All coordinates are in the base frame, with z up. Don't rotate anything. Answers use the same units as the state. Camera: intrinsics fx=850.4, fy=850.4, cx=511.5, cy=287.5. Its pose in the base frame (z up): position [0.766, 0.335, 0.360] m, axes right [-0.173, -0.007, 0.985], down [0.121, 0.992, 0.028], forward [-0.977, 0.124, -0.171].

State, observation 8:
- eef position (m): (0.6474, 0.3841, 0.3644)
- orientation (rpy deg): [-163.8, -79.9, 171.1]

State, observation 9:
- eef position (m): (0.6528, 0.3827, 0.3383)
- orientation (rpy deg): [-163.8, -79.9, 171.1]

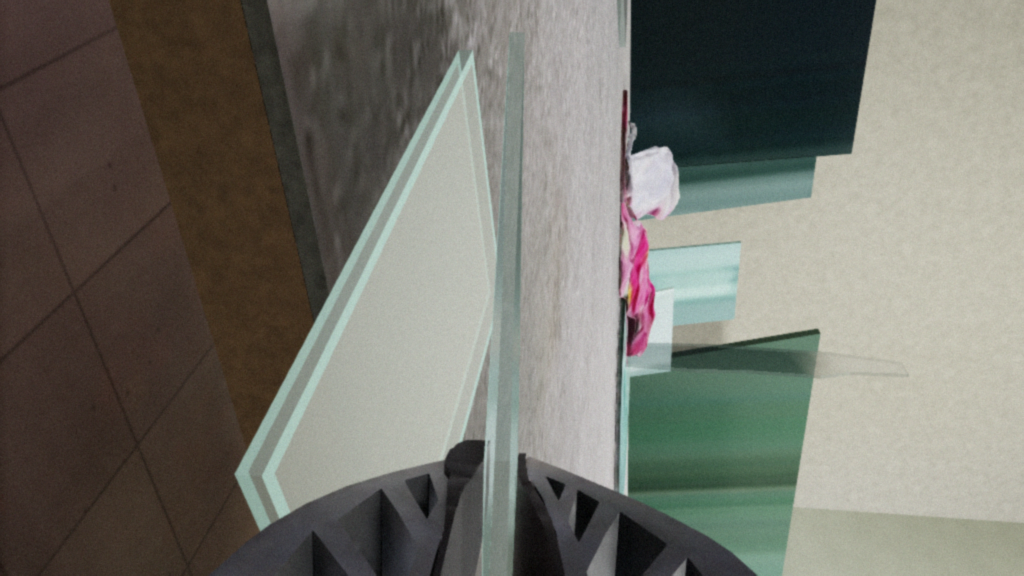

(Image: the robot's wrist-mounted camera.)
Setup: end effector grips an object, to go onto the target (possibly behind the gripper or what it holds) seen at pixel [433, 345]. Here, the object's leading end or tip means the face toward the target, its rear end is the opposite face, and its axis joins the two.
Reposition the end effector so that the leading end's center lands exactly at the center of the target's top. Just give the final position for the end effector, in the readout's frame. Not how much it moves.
(0.6414, 0.3855, 0.3207)
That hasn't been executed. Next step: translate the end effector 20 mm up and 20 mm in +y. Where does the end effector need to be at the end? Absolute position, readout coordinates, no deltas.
(0.6528, 0.4027, 0.3583)
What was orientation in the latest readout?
[-163.8, -79.9, 171.1]
